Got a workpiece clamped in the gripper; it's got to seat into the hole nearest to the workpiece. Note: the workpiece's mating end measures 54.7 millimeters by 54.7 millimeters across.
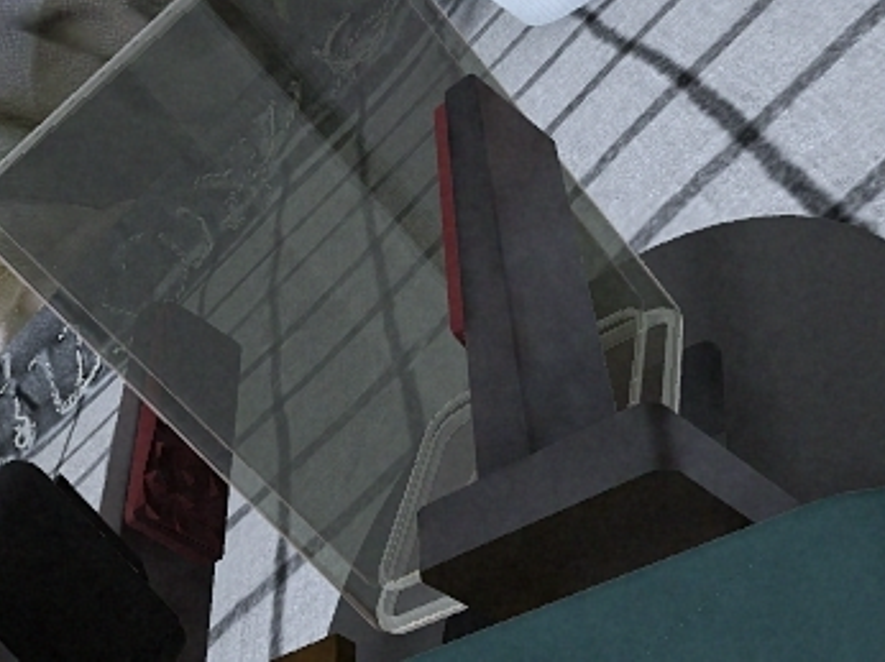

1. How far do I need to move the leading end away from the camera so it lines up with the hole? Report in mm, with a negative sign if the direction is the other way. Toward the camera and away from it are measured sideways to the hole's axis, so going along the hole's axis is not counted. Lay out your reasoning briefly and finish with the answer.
Leading end at [539, 469], hole at [576, 529]
Gap along the axis ≈ 7.5 mm
Pushed straight in, it lands at [571, 496]
Its miss has a component of 24.1 px farther from the camera
Scale that way ≈ 3.65 px/mm
Offset = 24.1 / 3.65 = 6.6 mm
Final answer: -6.6
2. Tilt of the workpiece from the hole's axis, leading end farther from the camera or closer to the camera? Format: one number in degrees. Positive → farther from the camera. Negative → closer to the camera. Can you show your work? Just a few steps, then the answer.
If it were straight, the workpiece would be seen about 60° from end-on
It's seen about 63° from end-on
Its back end leans 63 - 60 = 3° farther from the camera, so its leading end points closer to the camera
Final answer: -3
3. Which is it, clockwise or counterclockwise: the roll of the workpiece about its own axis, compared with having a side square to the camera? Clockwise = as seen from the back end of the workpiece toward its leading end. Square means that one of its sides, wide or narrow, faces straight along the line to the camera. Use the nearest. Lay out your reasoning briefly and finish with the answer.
Across its leading end, its midline runs from [414, 527] to [684, 402]
Square to the camera, that would run from [413, 581] to [664, 357]
So it's rolled about 33° clockwise
Final answer: Clockwise
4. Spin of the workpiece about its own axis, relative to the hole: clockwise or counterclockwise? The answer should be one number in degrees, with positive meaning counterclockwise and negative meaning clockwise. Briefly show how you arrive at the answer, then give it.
Across its leading end, its midline runs from [414, 527] to [684, 402]
Matched to the hole, that would run from [416, 520] to [684, 409]
So it's rolled about 3° counterclockwise
Final answer: +3
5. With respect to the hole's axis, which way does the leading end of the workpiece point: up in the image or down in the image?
Down
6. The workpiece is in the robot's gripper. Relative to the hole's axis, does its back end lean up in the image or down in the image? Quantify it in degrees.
8° up
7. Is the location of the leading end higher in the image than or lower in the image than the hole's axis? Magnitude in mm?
3.4 mm higher
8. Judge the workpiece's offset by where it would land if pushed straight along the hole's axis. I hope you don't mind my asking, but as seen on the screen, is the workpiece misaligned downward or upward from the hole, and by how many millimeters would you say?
Upward, 3.4 mm
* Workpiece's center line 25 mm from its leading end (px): [438, 357]
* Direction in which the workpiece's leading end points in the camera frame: [0.66, 0.74, 0.13]
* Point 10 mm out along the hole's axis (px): [531, 491]
